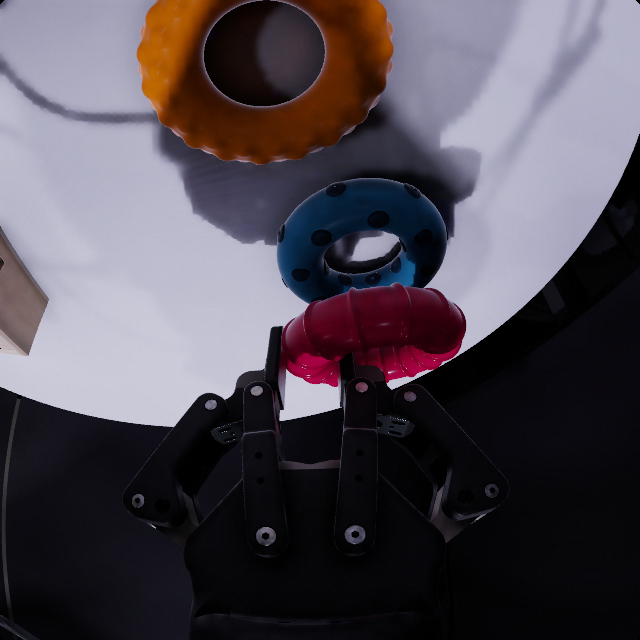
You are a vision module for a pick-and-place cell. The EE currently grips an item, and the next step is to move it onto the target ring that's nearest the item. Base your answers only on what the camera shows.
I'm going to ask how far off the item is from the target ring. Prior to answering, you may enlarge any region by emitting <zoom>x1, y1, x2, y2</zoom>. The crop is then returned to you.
<zoom>220, 120, 490, 390</zoom>
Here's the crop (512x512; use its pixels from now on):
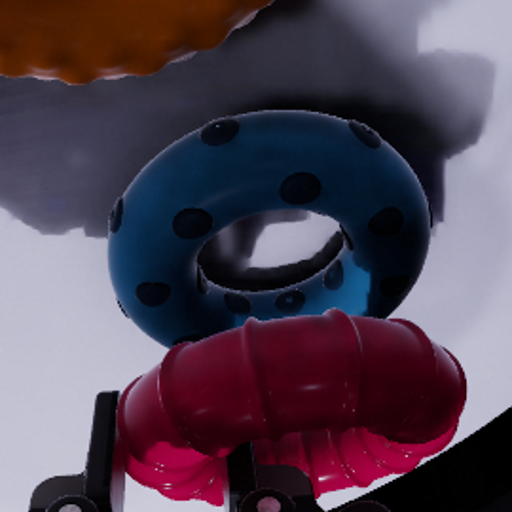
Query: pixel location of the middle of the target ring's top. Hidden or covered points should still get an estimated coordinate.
[281, 291]
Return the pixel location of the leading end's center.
[284, 379]
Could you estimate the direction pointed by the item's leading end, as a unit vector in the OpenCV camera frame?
[-0.08, -0.91, 0.41]
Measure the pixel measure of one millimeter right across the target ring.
3.6
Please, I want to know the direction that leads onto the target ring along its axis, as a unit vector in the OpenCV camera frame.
[-0.08, -0.84, 0.54]
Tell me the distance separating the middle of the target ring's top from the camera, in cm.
16.3 cm
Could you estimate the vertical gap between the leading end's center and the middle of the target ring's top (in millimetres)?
19.6 mm
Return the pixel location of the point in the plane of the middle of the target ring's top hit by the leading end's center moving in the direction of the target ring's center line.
[273, 323]
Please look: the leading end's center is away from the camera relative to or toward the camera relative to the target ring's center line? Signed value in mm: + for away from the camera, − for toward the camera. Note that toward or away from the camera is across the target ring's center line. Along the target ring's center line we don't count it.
14.0
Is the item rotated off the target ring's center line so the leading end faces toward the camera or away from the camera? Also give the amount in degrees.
toward, 7.9°
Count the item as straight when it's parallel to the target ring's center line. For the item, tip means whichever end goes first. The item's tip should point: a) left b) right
a
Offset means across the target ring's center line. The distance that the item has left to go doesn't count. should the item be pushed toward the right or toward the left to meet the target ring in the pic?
toward the right
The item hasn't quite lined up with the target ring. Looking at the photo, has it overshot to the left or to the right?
It has overshot to the left.
